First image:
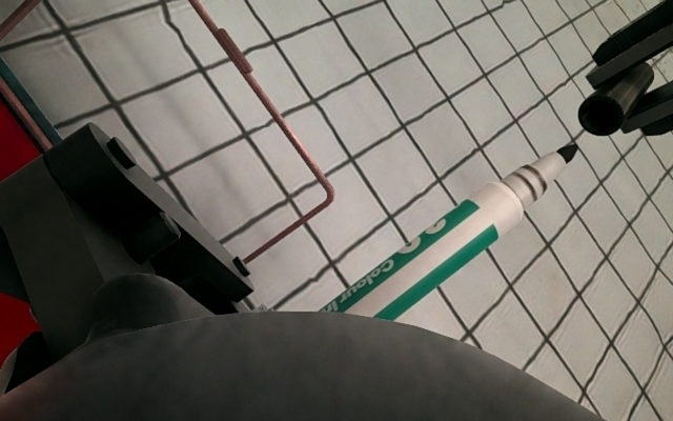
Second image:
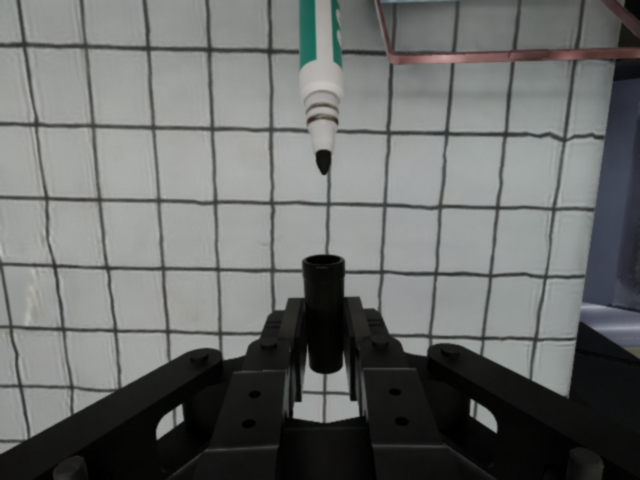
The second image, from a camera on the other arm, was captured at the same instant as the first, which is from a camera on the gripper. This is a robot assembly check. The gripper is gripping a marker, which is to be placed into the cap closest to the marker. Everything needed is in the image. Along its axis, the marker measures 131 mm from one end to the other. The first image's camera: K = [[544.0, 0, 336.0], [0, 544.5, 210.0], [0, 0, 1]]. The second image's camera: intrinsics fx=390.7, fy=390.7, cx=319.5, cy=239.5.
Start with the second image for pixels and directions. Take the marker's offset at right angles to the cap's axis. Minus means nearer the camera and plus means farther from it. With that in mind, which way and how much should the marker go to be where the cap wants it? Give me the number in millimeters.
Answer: +5 mm

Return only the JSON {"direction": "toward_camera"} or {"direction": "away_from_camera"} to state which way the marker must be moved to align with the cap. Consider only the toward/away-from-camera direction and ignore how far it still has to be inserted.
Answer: {"direction": "away_from_camera"}

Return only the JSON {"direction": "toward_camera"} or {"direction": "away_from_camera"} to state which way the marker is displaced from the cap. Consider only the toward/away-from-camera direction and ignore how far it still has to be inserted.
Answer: {"direction": "toward_camera"}

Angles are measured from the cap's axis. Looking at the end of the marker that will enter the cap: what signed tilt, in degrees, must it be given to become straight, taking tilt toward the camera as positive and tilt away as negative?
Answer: -30.2°

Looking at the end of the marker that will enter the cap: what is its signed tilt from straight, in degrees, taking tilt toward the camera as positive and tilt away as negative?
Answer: 30.2°

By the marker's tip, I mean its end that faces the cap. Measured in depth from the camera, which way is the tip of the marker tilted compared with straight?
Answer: Toward the camera

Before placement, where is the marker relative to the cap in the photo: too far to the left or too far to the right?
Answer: It's too far to the right.
